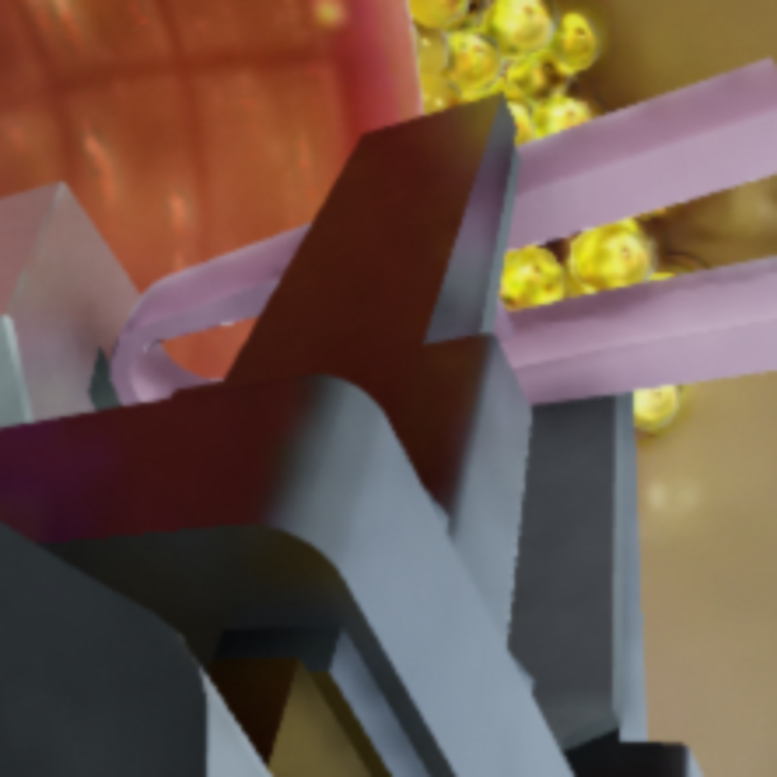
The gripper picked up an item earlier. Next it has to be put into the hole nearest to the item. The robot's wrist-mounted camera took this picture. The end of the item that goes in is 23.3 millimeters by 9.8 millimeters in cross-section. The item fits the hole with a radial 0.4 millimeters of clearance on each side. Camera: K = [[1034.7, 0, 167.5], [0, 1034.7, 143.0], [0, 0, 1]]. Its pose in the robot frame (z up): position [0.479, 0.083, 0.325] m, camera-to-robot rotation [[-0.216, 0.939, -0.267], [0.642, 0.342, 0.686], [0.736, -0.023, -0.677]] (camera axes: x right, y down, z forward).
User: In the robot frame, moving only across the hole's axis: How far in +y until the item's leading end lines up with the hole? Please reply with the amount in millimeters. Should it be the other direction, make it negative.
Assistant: 1
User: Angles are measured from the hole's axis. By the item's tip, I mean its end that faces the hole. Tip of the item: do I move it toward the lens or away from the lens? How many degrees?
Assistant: Toward the lens, 17°
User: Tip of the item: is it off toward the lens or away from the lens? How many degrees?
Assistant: Away from the lens, 17°
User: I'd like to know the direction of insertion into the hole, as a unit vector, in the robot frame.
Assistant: [0.42, -0.39, -0.82]
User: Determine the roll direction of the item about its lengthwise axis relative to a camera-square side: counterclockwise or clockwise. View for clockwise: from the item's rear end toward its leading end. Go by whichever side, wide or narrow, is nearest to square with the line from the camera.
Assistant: Counterclockwise
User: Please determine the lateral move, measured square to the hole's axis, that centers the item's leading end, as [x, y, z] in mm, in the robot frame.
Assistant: [7.8, 1.2, 3.4]
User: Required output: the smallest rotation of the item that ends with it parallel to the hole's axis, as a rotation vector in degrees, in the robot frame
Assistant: [-15, -6, -5]
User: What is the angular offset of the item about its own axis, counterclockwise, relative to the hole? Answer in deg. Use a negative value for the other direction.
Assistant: 1
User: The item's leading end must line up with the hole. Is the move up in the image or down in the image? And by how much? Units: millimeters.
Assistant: Down, 8 mm
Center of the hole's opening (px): (128, 449)
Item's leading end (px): (130, 376)
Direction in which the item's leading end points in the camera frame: [-0.84, 0.30, 0.44]
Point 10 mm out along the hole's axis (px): (206, 430)
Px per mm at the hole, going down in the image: 8.6
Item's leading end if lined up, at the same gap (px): (142, 446)
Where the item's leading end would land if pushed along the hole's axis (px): (116, 380)
